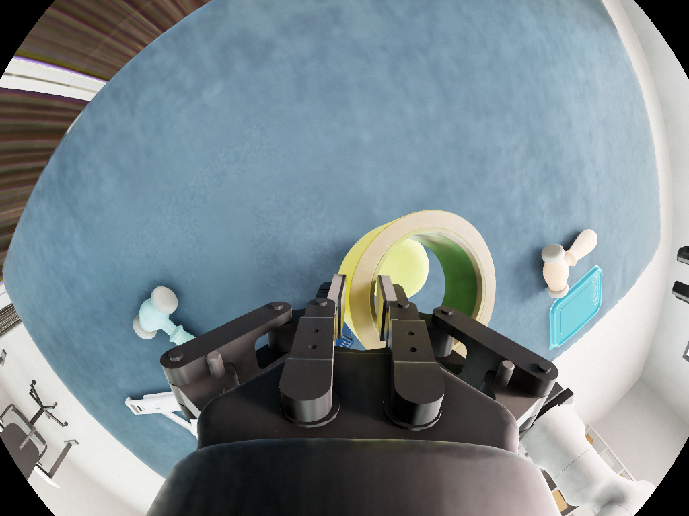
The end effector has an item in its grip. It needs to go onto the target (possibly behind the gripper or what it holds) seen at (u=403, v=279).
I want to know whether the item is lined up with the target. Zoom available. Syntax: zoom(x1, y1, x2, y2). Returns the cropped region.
zoom(310, 170, 500, 360)
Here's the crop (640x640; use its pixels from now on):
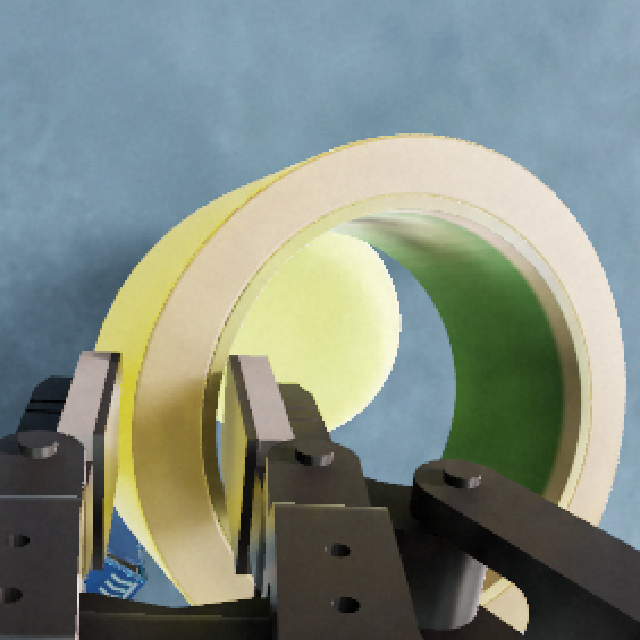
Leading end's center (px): (314, 394)
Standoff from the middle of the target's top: 17 mm
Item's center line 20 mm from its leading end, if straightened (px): (340, 432)
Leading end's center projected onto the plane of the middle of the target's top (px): (295, 366)
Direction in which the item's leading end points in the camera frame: [-0.17, 0.01, 0.98]
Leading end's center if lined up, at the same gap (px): (336, 394)
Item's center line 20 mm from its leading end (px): (351, 403)

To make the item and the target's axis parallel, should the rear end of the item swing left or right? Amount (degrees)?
5.8 deg left

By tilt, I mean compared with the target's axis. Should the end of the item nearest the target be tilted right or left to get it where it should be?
right

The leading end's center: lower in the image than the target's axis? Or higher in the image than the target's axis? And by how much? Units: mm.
0 mm

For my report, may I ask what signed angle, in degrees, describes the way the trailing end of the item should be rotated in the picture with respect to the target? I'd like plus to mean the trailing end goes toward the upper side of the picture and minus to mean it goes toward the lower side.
-18.2°

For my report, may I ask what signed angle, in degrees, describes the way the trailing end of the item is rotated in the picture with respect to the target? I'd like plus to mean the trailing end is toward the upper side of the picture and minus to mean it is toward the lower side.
+18.2°
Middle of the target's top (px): (315, 367)
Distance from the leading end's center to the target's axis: 5 mm
